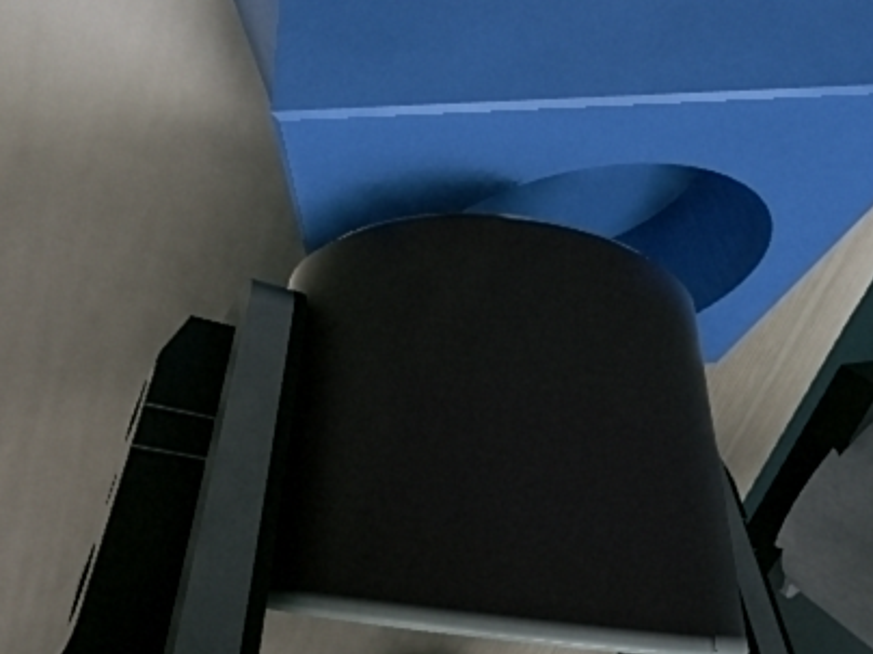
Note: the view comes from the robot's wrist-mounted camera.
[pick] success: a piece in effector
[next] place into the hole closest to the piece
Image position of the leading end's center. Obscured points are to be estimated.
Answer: (484, 304)
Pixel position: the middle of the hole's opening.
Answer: (578, 282)
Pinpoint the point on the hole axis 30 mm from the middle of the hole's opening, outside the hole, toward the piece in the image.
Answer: (626, 468)
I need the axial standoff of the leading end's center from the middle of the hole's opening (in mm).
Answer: 7 mm
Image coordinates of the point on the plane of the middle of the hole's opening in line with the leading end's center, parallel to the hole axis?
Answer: (478, 263)
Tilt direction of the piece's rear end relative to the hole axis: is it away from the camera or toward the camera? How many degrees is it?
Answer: away, 2°
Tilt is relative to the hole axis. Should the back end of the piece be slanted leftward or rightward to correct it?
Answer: It should be slanted rightward.
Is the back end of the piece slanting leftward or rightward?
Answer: It slants leftward.
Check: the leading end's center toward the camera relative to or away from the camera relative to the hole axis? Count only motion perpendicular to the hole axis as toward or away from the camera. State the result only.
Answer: toward
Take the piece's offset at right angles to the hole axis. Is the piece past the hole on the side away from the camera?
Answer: No
